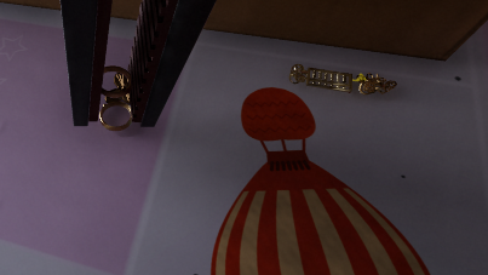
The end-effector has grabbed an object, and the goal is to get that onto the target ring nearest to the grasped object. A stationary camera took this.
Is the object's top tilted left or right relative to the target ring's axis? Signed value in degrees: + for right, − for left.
8
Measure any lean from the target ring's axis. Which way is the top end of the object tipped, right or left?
It's tipped right.
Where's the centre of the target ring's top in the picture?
x=115, y=113
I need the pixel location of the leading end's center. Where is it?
x=114, y=83
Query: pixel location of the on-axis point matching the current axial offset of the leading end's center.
x=113, y=84
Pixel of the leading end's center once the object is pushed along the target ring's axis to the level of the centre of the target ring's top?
x=115, y=113
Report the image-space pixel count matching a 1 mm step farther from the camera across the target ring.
2.2
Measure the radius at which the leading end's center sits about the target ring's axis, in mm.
0.3 mm
